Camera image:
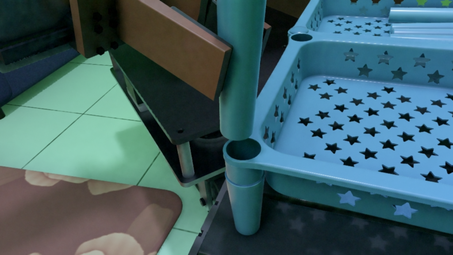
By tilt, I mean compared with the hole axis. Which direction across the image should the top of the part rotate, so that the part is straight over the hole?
Left
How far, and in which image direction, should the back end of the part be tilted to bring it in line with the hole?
5° to the left
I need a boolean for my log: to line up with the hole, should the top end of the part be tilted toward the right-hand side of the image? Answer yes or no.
no
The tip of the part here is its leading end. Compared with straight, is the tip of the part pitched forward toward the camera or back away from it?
The tip is pitched back away from the camera.
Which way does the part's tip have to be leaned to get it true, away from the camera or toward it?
Toward
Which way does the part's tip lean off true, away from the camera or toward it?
Away
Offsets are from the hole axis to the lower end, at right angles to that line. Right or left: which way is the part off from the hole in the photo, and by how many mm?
Left, 3 mm
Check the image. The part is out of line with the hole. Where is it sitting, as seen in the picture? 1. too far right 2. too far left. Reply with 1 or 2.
2
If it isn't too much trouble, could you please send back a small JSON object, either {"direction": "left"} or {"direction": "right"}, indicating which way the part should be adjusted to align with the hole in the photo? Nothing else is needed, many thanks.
{"direction": "right"}
